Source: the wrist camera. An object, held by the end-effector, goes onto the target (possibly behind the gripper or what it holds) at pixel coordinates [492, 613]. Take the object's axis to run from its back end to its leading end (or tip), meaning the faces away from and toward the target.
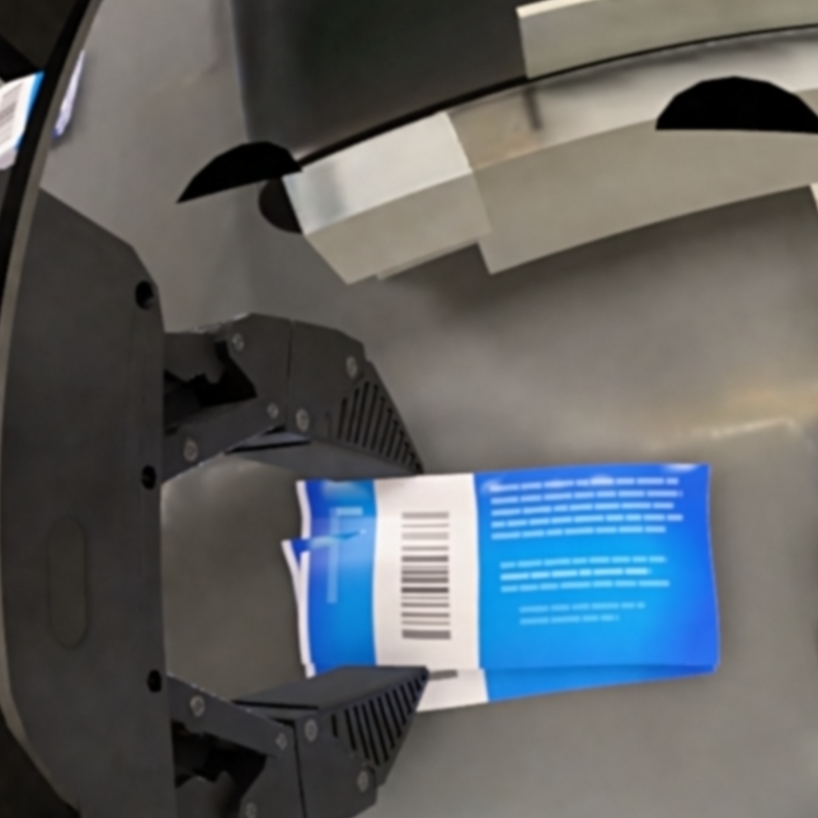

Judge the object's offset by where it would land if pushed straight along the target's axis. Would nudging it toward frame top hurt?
Yes

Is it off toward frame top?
Yes

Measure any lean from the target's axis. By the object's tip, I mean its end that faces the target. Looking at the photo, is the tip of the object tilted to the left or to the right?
To the right.

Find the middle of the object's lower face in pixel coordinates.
(493, 582)

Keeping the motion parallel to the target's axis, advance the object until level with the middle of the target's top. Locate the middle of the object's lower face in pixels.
(495, 581)
